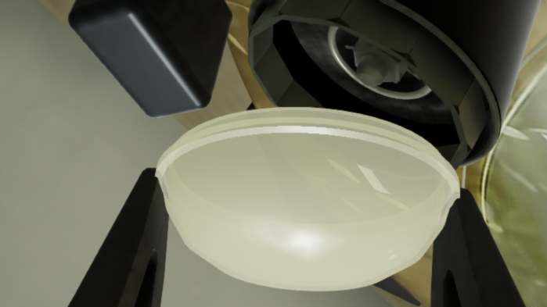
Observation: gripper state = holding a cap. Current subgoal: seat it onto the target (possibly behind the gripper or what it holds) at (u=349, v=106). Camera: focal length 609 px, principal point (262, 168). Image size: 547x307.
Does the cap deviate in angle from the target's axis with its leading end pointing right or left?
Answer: Left
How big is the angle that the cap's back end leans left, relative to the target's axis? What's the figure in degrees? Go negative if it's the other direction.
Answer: -26.5
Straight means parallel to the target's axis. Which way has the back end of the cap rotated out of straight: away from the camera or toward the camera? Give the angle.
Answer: Toward the camera, 8.2°
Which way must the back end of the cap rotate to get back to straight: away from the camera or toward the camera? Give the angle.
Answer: Away from the camera, 8.2°
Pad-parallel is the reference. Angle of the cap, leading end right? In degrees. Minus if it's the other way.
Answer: 0.4
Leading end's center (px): (305, 178)
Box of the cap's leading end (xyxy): [168, 106, 447, 225]
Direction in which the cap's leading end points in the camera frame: [0.08, -0.90, 0.43]
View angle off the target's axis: 62.5°
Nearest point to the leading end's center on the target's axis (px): (304, 178)
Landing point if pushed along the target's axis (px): (350, 106)
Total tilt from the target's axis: 27.7°
